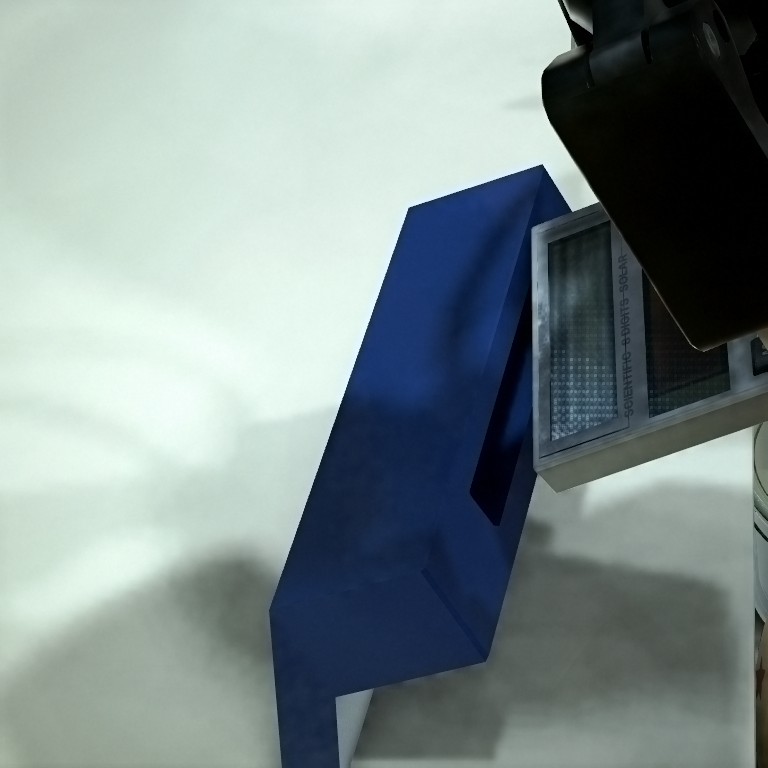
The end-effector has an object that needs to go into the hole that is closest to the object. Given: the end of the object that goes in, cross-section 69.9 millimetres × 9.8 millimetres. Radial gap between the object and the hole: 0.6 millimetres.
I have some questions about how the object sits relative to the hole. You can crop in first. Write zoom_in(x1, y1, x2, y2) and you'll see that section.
zoom_in(308, 90, 768, 550)
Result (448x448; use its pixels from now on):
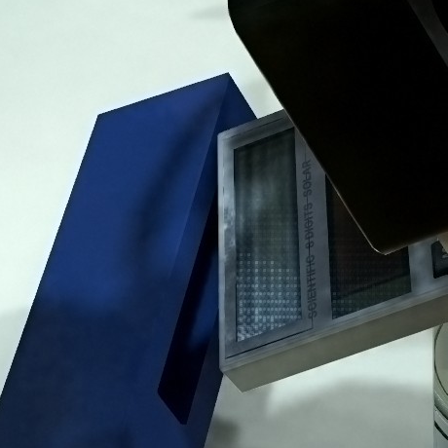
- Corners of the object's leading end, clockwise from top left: [216, 133], [235, 163], [239, 399], [218, 369]
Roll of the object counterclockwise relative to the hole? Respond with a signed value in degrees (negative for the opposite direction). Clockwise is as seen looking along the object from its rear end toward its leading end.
6
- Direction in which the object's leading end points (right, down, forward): [-0.88, 0.33, 0.34]
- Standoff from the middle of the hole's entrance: 5.5 mm
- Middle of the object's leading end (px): [227, 261]
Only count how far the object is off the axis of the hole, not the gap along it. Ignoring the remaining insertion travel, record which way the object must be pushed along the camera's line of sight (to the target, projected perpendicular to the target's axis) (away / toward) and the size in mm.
Toward, 2.2 mm
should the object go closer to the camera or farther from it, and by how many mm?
closer to the camera, 2.2 mm
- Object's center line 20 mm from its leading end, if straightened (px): [315, 235]
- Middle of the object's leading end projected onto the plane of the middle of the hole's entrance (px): [203, 268]
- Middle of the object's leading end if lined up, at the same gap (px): [228, 283]
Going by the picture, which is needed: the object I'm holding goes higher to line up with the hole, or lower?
lower
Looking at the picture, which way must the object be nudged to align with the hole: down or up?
Down
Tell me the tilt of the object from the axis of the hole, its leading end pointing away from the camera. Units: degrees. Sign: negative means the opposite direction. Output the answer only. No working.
-9
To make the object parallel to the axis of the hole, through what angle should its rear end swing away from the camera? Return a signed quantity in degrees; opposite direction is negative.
-9
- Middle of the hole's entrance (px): [205, 290]
